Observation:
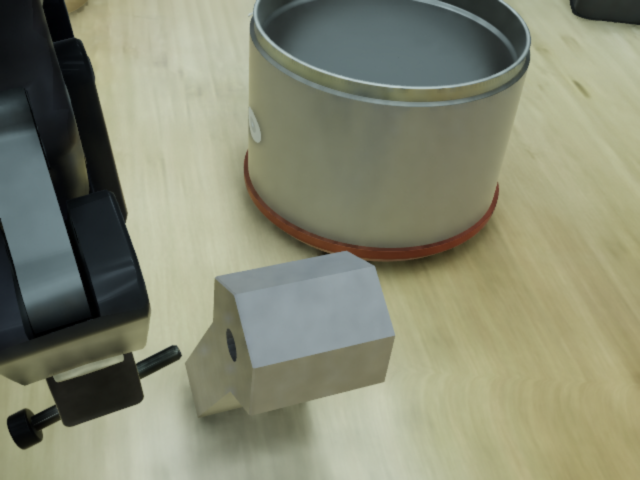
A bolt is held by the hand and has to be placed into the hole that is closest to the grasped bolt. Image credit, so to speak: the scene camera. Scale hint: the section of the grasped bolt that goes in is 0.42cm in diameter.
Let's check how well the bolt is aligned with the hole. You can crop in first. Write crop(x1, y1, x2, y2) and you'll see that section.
crop(100, 270, 270, 440)
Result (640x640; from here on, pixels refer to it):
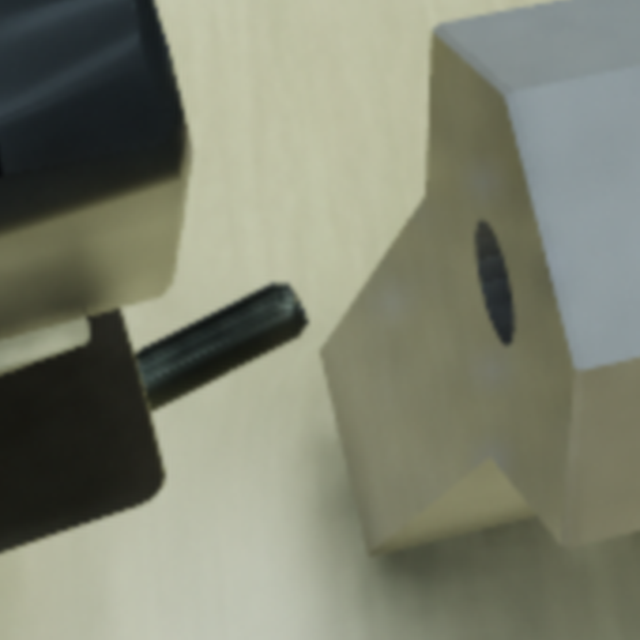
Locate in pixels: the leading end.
(298, 303)
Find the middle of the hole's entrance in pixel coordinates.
(494, 282)
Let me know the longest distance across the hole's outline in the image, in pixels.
127 px
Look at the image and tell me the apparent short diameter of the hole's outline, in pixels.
29 px
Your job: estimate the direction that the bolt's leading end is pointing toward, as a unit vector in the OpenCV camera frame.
[0.89, -0.45, 0.08]
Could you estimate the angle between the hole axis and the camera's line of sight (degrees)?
77.1 degrees
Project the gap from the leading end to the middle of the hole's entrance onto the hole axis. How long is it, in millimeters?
14.6 mm
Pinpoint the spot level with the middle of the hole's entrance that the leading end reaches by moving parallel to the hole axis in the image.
(498, 259)
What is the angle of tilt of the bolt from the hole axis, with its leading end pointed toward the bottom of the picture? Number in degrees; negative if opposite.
-14.5
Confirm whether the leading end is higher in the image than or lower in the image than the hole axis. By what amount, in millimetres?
Higher, 1.6 mm
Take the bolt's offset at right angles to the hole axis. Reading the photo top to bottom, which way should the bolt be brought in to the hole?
Toward the bottom
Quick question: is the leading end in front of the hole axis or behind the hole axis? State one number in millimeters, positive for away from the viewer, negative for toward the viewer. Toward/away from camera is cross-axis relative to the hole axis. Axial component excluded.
-2.7
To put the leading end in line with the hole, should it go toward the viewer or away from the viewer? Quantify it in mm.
Away, 2.7 mm
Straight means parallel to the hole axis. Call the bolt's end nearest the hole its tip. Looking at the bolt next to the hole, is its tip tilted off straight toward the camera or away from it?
Its tip is tilted off toward the camera.
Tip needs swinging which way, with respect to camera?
Away from the camera.
